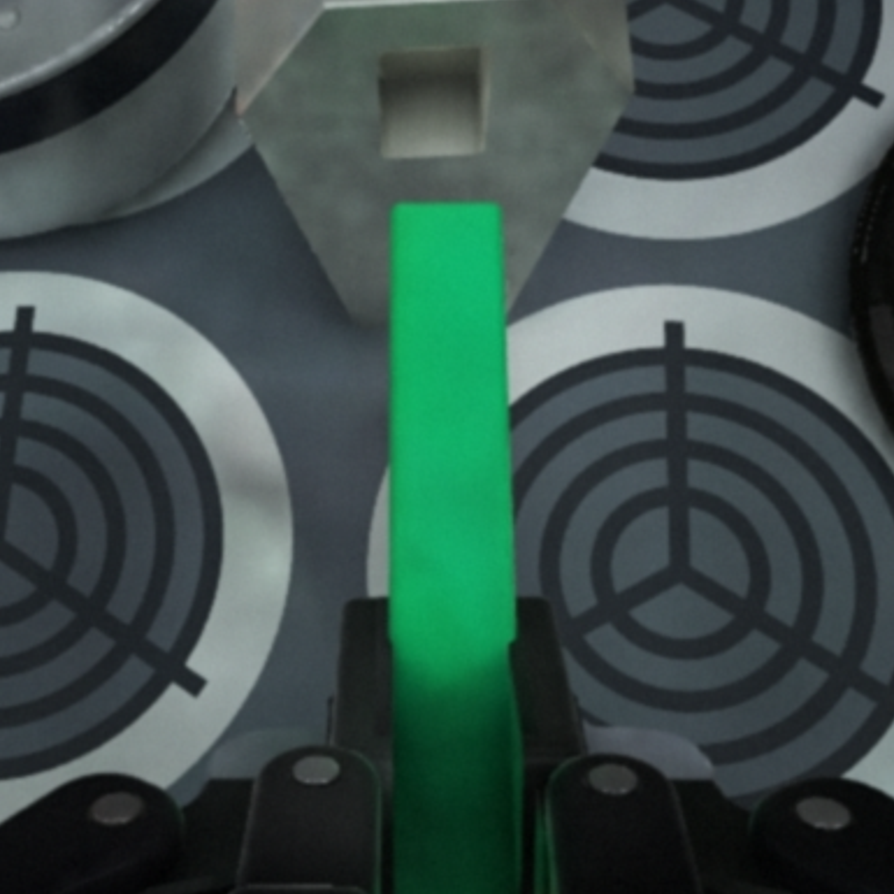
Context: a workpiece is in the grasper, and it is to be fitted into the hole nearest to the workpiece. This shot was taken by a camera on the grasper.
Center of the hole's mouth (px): (433,105)
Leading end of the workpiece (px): (442,254)
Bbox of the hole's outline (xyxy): [376, 42, 493, 159]
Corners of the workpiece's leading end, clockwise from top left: (390,198), (502,198), (488,302), (389,302)
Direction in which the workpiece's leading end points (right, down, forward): [0.02, -0.92, 0.39]
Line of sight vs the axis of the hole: 58 deg
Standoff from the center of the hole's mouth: 23.9 mm
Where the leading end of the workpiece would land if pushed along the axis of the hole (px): (433,105)

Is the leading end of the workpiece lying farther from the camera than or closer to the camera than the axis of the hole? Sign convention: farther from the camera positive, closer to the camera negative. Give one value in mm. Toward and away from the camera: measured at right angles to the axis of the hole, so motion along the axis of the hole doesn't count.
+0.2

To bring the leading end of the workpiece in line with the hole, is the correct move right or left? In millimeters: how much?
0.0 mm

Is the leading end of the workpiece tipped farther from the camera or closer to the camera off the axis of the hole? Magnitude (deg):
Farther, 5 deg

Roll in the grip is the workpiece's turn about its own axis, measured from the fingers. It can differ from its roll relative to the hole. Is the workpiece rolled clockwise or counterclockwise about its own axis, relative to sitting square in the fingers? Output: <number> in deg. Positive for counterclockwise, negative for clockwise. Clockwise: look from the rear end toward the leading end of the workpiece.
-2

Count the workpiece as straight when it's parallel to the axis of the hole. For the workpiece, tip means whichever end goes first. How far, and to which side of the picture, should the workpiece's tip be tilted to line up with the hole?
2° to the left

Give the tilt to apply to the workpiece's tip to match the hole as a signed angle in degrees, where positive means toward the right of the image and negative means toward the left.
-2°
